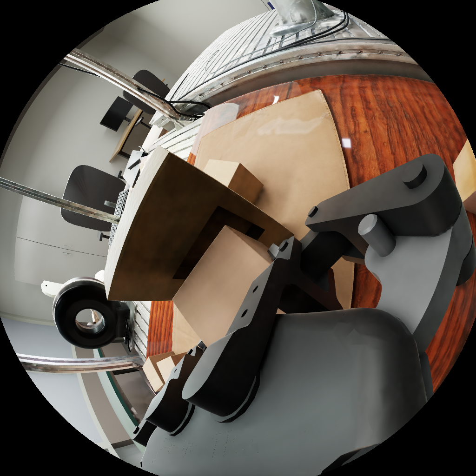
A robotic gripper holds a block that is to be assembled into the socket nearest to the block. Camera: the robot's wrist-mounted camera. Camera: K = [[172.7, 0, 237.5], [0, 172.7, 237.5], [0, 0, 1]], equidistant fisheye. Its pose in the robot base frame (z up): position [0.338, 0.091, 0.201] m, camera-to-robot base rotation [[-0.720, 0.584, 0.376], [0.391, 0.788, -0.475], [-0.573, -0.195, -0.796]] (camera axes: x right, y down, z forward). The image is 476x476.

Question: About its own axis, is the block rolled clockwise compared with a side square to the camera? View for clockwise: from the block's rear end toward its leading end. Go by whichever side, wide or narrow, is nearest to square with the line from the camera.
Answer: no
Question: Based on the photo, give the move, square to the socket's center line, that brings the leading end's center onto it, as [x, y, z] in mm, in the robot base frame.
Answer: [-6.7, -2.1, -4.1]
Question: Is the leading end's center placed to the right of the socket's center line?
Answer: no
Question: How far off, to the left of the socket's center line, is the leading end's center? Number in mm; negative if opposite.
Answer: 8.1
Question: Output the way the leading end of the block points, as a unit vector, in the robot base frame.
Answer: [0.31, -0.94, 0.13]
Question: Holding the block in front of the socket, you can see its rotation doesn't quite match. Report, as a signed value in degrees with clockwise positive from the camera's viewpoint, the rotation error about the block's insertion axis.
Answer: +5 degrees
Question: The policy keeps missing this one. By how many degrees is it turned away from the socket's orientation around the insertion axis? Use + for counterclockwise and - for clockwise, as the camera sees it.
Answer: -5°
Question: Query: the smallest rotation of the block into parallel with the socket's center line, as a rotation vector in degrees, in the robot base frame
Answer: [7, 2, -1]
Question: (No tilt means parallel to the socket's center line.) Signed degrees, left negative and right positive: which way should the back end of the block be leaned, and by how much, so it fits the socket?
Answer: -4°
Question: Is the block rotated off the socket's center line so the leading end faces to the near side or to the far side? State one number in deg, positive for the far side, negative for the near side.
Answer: -6
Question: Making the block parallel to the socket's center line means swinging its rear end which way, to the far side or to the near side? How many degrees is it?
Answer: near side, 6°
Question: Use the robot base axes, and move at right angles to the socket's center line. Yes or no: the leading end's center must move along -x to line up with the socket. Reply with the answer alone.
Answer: yes
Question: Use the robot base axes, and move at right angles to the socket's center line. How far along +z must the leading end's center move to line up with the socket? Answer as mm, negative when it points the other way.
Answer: -4.1
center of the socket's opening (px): (223, 252)
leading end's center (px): (222, 268)
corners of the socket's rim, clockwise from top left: (217, 205), (265, 229), (226, 280), (172, 278)
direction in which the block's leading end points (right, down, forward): [-0.67, -0.58, 0.46]
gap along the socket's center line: 10.8 mm
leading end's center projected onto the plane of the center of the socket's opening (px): (214, 258)
